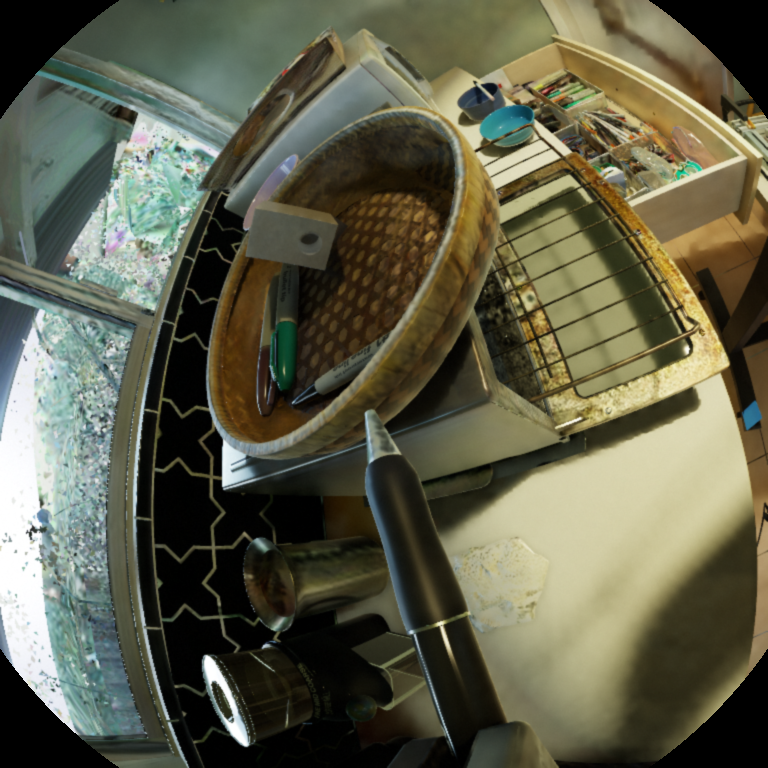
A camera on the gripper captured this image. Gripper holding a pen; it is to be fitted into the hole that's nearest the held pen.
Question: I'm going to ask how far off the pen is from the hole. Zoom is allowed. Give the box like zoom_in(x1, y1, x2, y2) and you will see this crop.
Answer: zoom_in(150, 220, 560, 630)
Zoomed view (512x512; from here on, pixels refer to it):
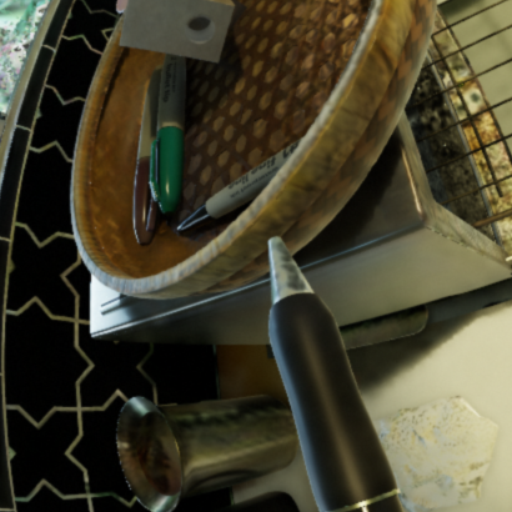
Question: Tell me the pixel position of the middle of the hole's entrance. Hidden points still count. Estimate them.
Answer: x=200, y=29
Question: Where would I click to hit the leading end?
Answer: x=274, y=241
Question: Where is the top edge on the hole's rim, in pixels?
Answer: x=198, y=15
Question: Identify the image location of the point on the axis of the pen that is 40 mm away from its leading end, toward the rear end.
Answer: x=343, y=452
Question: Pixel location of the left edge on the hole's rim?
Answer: x=184, y=31
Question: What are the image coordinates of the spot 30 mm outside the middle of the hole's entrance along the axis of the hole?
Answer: x=202, y=43
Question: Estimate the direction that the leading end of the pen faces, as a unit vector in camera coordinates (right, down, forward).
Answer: [-0.26, -0.69, 0.68]
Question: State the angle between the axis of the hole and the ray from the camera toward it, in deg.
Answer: 13°
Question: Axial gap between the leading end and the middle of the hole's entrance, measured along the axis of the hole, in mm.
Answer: Hard to tell when looking along the axis: probably 148 to 171 mm. A look from the side would help.
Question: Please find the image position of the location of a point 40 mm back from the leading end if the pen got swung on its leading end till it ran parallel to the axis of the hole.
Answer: x=341, y=446
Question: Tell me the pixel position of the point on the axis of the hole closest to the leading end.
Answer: x=235, y=228
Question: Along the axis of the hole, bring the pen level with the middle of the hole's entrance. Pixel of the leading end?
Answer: x=214, y=36
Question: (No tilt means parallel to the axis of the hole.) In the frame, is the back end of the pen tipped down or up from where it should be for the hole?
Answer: down
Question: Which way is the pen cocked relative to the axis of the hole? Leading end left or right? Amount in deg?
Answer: Left, 1°
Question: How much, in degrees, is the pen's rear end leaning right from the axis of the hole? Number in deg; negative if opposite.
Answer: +1
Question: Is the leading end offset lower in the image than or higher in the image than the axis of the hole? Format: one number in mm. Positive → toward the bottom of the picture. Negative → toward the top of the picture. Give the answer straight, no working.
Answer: +5
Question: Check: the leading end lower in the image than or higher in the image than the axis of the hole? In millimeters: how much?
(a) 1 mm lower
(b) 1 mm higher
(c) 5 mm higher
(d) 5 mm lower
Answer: d
